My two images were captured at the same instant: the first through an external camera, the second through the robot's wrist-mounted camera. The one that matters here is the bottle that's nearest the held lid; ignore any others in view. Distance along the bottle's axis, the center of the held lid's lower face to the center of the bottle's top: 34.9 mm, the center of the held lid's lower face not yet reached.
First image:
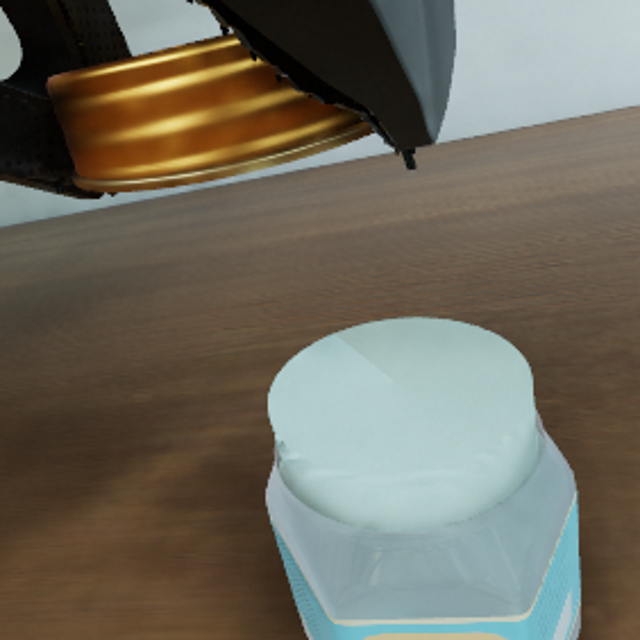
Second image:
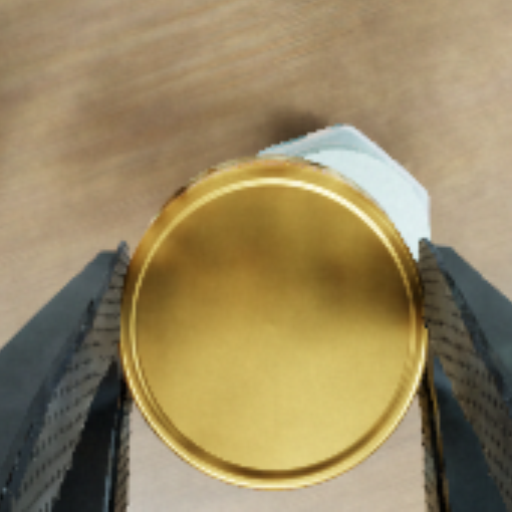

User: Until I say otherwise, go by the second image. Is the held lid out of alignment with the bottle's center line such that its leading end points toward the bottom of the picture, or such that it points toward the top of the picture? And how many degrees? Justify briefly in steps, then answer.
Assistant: Leading end at (272, 300)
10 mm back along its center line: (272, 321)
If it were straight, that would be at (271, 320)
The difference has a component of 0.6 px toward the bottom of the picture
At about 8.32 px/mm, that's 0.6 / 8.32 = 0.1 mm
Its back end leans asin(0.1 / 10) = 1° that way, so its leading end points toward the top of the picture
Answer: 1 deg up
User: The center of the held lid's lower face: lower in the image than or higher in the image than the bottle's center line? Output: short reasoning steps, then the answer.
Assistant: Leading end at (272, 300), bottle at (339, 242)
Gap along the axis ≈ 34.9 mm
Pushed straight on, it lands at (273, 252)
Its miss has a component of 10.9 px toward the bottom of the picture
Scale that way ≈ 5.45 px/mm
Offset = 10.9 / 5.45 = 2.0 mm
Answer: Lower
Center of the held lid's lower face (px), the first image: (242, 138)
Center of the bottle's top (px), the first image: (392, 380)
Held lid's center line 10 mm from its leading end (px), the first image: (221, 50)
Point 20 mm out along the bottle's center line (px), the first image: (368, 242)
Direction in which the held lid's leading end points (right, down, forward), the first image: [0.21, 0.90, 0.39]
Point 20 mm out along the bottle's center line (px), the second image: (351, 263)
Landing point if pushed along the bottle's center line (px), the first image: (301, 381)
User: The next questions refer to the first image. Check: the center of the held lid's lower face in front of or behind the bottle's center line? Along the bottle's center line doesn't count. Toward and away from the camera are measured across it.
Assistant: Behind
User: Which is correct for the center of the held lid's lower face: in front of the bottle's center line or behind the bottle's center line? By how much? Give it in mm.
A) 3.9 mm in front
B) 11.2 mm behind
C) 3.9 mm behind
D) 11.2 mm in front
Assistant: C
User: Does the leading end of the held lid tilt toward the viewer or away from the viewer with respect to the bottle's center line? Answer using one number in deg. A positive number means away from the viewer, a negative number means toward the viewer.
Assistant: +1
